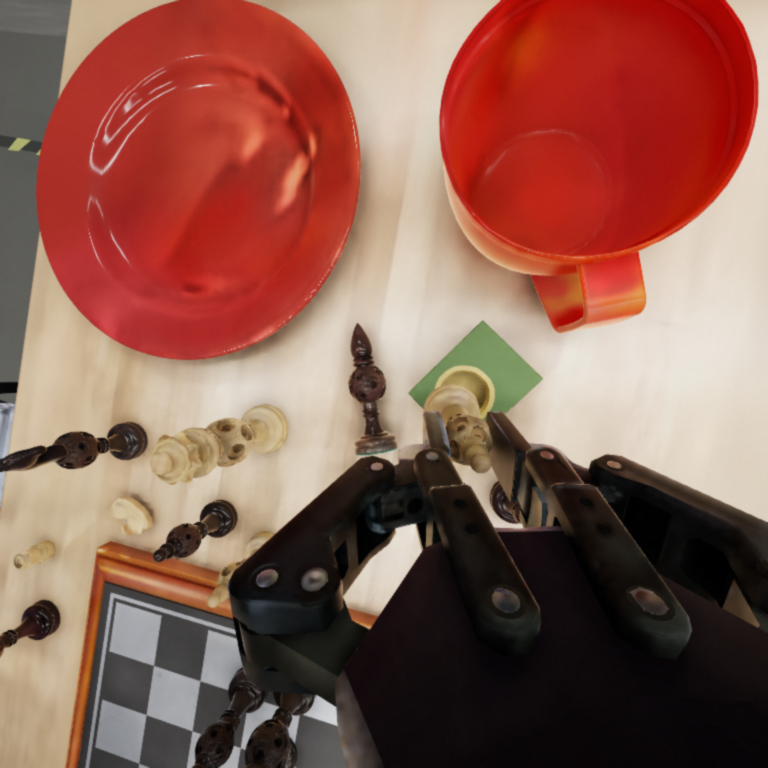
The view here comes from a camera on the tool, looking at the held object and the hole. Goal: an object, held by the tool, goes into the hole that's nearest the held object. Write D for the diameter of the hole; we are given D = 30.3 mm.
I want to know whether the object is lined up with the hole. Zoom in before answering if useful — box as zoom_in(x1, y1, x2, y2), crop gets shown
zoom_in(380, 320, 540, 480)
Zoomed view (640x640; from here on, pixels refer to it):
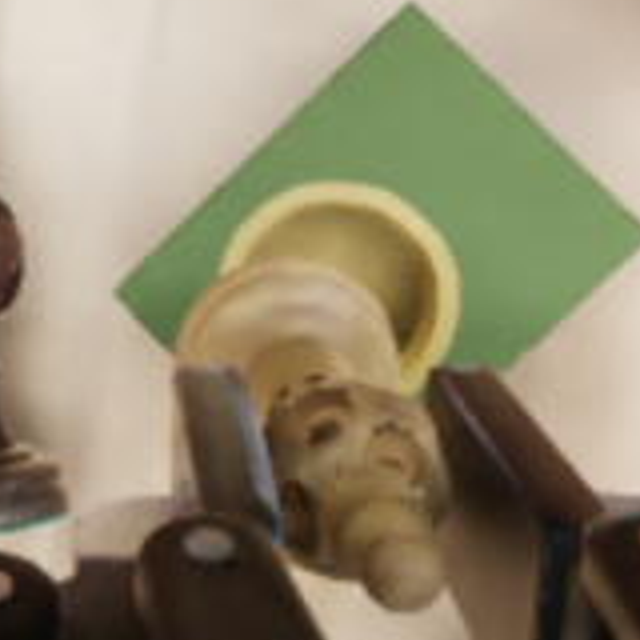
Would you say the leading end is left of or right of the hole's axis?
Left
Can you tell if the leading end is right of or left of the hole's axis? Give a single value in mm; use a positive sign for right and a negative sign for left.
-9
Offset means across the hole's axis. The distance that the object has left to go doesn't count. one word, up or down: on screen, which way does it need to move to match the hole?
up
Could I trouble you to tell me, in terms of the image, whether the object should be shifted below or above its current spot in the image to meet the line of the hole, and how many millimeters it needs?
Above, 7 mm
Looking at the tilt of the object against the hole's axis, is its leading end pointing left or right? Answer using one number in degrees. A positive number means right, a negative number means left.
-8.2
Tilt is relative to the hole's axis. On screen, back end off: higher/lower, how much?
Lower, 13.5°
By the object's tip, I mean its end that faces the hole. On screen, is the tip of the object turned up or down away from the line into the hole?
up
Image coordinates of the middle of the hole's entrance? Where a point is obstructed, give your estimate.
x=336, y=299
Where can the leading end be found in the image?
x=281, y=359
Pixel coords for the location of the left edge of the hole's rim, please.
x=234, y=298
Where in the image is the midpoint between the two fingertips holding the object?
x=327, y=439
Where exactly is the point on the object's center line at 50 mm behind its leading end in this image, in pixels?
x=366, y=517
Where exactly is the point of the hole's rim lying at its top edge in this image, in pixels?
x=336, y=199
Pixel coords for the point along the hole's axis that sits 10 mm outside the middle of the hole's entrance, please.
x=340, y=302
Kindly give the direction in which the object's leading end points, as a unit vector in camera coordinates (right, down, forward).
[0.01, -0.25, 0.97]
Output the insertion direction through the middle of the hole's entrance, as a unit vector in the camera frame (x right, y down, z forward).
[0.15, -0.02, 0.99]
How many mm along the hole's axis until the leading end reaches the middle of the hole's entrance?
Unclear when looking along the axis: roughly 10 to 34 mm. A side view would help.
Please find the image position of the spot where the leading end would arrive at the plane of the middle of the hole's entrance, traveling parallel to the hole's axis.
x=276, y=343
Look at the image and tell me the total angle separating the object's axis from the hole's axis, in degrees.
15.8°
